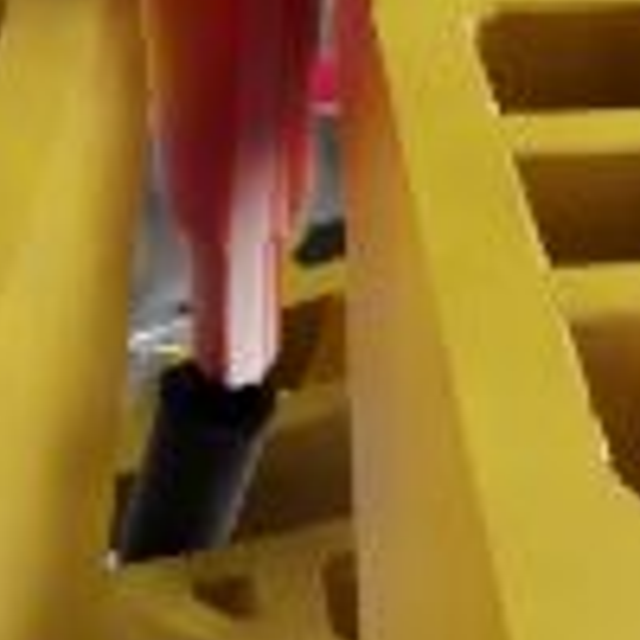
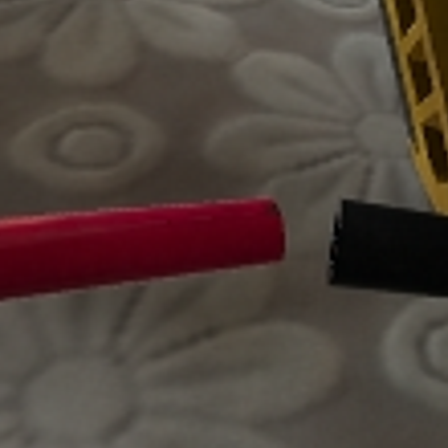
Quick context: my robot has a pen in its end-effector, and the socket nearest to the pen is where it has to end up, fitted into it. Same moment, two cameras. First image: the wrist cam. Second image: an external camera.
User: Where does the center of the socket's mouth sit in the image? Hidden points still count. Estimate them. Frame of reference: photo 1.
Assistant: (218, 395)
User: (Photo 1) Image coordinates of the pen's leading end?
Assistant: (235, 346)
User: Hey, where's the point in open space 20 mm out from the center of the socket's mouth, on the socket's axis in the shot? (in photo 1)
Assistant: (261, 256)
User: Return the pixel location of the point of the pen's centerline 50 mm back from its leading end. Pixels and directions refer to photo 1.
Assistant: (231, 79)
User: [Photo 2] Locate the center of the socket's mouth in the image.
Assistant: (334, 242)
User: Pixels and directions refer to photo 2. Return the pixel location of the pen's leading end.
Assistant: (274, 230)
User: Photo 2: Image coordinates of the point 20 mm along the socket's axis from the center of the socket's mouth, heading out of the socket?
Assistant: (143, 217)
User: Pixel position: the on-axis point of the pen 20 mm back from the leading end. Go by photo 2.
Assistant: (65, 253)
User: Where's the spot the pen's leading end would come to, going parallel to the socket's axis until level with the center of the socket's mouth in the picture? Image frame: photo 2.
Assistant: (334, 238)
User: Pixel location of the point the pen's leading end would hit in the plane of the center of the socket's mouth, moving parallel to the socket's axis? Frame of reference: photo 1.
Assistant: (222, 390)
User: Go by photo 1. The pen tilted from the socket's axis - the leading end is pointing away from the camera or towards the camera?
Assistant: away
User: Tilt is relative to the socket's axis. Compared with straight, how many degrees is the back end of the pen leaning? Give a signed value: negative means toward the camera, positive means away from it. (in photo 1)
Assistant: -21°
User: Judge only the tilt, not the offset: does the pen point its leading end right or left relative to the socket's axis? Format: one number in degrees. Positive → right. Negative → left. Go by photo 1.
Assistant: 6
